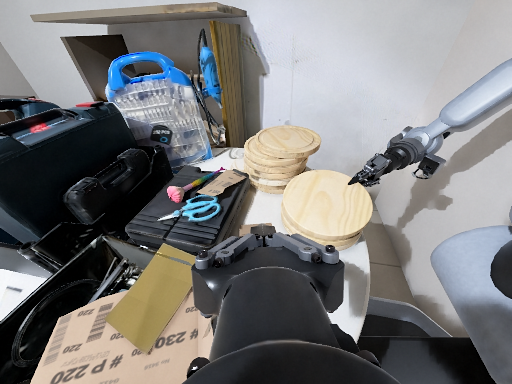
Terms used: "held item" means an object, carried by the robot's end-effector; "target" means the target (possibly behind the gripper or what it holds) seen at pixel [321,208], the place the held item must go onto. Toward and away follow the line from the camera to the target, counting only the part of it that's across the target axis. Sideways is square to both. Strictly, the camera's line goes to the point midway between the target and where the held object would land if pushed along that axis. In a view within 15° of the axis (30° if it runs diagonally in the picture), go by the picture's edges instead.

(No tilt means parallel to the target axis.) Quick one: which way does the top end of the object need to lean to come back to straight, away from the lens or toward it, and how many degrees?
Away from the lens, 9°
